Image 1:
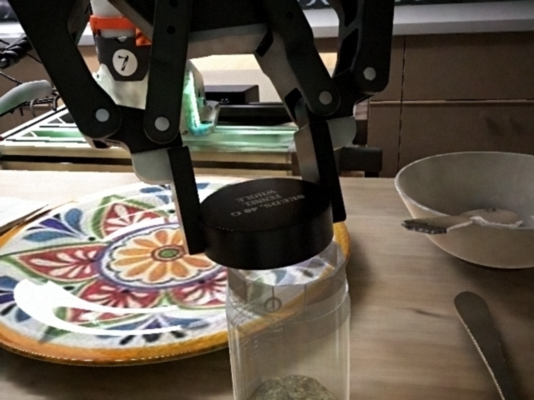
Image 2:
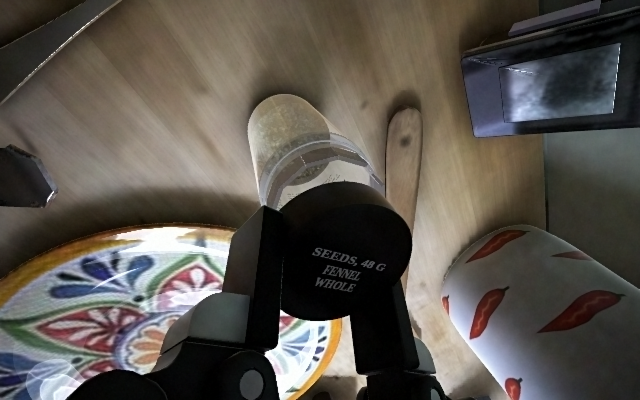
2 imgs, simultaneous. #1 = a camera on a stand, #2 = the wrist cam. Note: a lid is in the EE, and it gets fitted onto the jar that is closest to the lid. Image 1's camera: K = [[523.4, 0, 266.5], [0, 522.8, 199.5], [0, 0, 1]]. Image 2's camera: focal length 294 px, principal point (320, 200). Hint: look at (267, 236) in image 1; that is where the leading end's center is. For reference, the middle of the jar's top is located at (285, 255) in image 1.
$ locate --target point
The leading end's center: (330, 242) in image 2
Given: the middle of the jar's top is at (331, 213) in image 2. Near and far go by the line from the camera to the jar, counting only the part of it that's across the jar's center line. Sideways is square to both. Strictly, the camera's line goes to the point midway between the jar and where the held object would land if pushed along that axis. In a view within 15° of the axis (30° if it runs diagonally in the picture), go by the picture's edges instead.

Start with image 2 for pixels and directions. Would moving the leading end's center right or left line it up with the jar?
Right
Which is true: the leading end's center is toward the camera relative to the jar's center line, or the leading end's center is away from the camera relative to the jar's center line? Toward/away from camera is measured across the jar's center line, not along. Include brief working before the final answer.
Image 2: leading end at (330, 242), jar at (331, 213)
Image 1: leading end at (267, 236), jar at (285, 255)
Let g be the gap along the axis, d the offset away from image 2's camera, and s the offset to the right in image 2
s ≈ -4.7 mm
In image 2 it looks 8.6 mm out along the axis: 0.59 g + 0.81 d + 0.03 s = 8.6
In image 1 it looks 7.1 mm out along the axis: 0.87 g + 0.11 d - 0.48 s = 7.1
Solving: g = 4.6 mm, d = 7.4 mm
Final answer: Away
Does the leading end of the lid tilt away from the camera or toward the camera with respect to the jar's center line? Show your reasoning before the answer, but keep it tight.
Leading end at (330, 242)
10 mm back along its center line: (340, 262)
If it were straight, that would be at (340, 261)
The difference has a component of 1.2 px away from the camera
At about 2.31 px/mm, that's 1.2 / 2.31 = 0.5 mm
Its rear end leans asin(0.5 / 10) = 3° that way, so its leading end points toward the camera
Final answer: Toward
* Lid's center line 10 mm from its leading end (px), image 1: (264, 210)
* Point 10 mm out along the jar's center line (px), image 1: (284, 229)
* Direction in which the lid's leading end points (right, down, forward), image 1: [0.10, 0.92, 0.39]
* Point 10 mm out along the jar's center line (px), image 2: (340, 229)
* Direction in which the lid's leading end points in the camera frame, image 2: [-0.29, -0.51, 0.81]
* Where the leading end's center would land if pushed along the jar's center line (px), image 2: (326, 234)
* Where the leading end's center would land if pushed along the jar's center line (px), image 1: (267, 247)
